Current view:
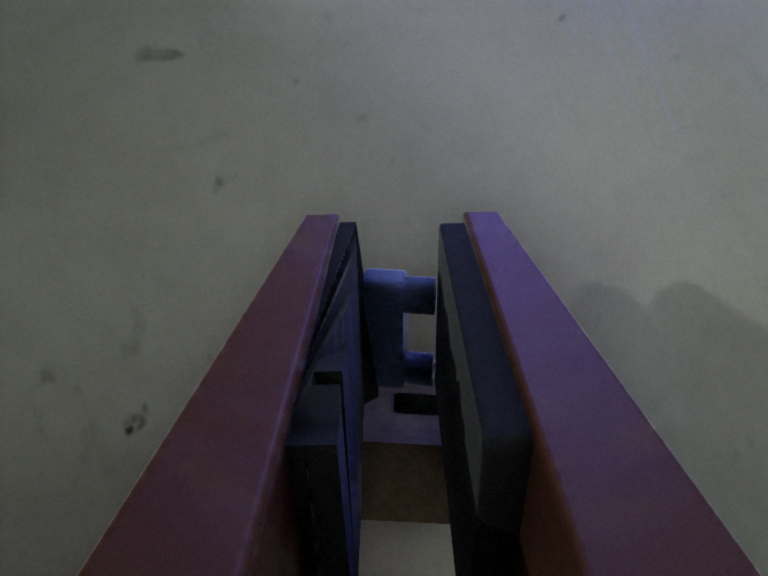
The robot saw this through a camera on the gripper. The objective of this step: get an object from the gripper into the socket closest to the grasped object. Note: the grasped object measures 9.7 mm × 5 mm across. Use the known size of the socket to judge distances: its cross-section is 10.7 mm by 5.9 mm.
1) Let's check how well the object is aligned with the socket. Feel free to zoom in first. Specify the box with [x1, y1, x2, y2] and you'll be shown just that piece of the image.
[190, 190, 500, 500]
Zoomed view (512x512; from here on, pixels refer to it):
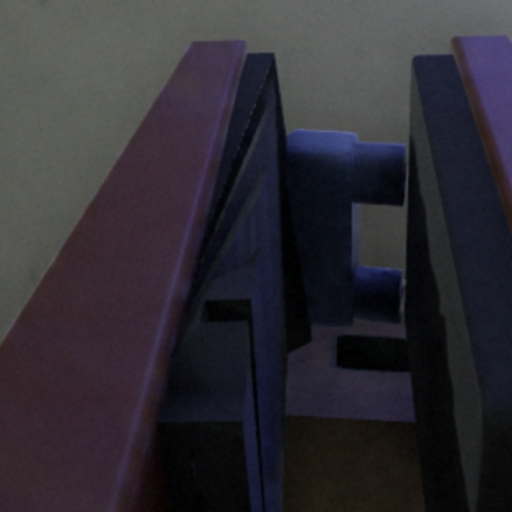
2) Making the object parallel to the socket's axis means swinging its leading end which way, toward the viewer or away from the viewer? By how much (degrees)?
toward, 12°
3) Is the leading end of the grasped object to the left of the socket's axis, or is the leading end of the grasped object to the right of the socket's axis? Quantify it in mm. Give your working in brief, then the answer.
Leading end at [346, 317], socket at [387, 353]
Gap along the axis ≈ 9.0 mm
Pushed straight in, it lands at [337, 400]
Its miss has a component of 43.9 px to the left
Scale that way ≈ 10.3 px/mm
Offset = 43.9 / 10.3 = 4.3 mm
Final answer: left, 4.3 mm
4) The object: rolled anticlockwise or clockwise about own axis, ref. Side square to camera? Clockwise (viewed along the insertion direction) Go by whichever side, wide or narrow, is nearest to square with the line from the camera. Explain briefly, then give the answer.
Across its leading end, its midline runs from [292, 312] to [401, 321]
Square to the camera, that would run from [291, 318] to [401, 316]
So it's rolled about 9° clockwise
Final answer: clockwise
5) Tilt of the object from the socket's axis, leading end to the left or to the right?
right
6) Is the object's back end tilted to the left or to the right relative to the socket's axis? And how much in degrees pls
left, 5°
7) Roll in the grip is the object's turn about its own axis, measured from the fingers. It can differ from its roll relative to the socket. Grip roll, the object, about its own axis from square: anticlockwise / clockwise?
clockwise
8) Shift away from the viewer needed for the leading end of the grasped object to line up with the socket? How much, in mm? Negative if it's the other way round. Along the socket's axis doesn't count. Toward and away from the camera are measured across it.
+8.6
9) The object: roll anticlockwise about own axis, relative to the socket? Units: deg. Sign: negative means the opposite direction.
-10
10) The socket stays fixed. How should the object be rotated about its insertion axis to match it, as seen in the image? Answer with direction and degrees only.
counterclockwise 10 degrees
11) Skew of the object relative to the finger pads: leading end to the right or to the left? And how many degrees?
0°
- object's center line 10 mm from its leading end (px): [344, 227]
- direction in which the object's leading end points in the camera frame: [0.03, 0.84, 0.54]
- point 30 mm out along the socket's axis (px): [424, 69]
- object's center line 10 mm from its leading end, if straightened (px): [357, 215]
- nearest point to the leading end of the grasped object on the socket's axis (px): [397, 276]
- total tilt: 13°
